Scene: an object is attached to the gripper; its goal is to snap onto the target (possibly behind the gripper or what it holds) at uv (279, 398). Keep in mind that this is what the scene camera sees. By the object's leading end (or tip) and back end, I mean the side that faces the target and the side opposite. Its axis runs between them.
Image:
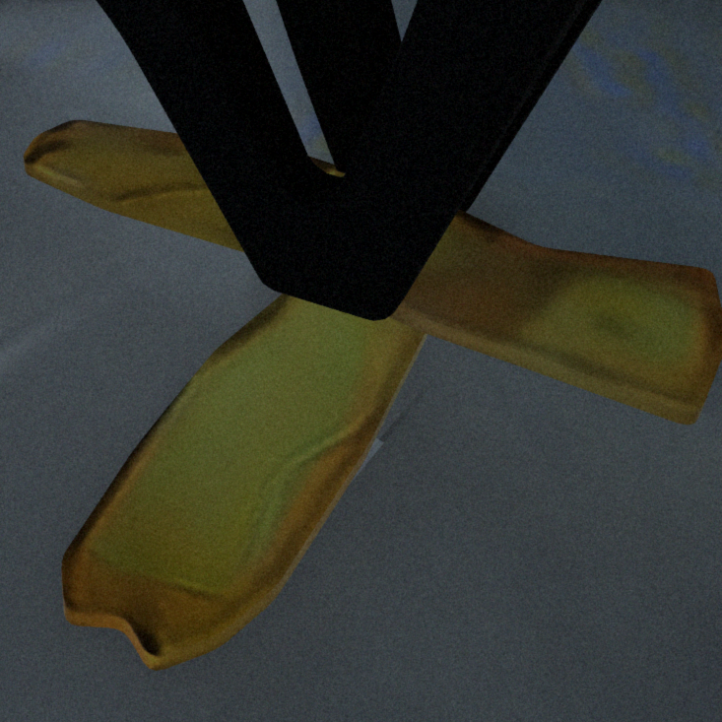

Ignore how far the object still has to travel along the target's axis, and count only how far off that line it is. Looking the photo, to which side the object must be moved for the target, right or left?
Left
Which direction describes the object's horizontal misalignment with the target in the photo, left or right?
Right
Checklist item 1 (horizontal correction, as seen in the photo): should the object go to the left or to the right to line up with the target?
Left
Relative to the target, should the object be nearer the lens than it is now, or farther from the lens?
Nearer
